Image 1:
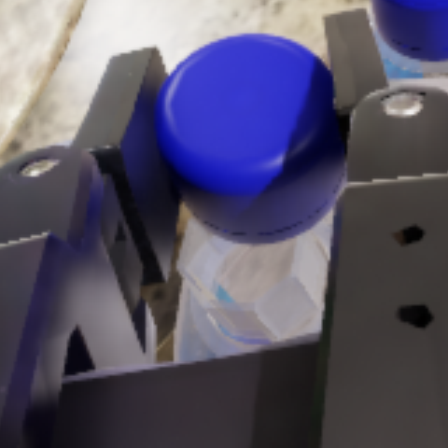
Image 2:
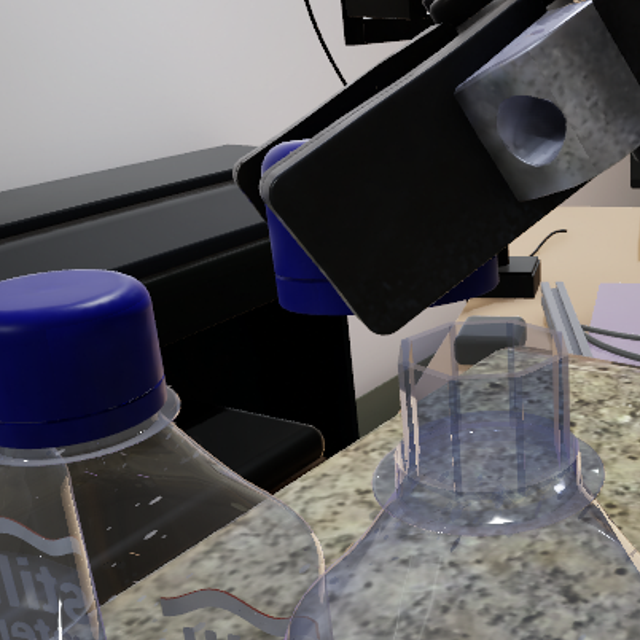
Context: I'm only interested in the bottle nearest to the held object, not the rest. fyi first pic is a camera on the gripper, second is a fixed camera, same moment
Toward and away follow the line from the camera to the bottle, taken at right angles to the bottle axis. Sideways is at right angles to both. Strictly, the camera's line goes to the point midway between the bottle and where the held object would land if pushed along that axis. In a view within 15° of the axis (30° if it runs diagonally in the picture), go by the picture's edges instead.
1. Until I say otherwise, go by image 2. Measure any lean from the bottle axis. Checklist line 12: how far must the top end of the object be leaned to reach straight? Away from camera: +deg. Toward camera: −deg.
-7°
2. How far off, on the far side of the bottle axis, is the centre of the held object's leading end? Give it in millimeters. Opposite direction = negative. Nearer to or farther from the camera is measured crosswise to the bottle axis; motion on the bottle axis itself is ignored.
4
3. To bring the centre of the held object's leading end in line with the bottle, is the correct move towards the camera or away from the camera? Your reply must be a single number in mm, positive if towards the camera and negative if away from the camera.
4
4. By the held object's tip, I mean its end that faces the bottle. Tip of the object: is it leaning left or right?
Right.
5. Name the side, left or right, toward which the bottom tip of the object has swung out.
right
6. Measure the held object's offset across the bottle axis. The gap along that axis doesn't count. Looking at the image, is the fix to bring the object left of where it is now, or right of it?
The fix is to bring it right.
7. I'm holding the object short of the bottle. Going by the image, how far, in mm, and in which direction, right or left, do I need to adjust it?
12 mm, right
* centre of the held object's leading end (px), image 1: [262, 167]
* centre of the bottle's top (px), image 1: [241, 247]
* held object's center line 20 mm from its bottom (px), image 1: [242, 100]
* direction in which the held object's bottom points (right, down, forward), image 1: [0.11, 0.52, 0.85]
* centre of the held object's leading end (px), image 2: [390, 292]
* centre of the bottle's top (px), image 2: [482, 347]
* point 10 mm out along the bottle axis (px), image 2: [479, 275]
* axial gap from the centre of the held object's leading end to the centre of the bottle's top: 7 mm
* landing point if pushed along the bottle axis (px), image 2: [394, 342]
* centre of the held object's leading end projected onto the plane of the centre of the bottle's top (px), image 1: [273, 186]
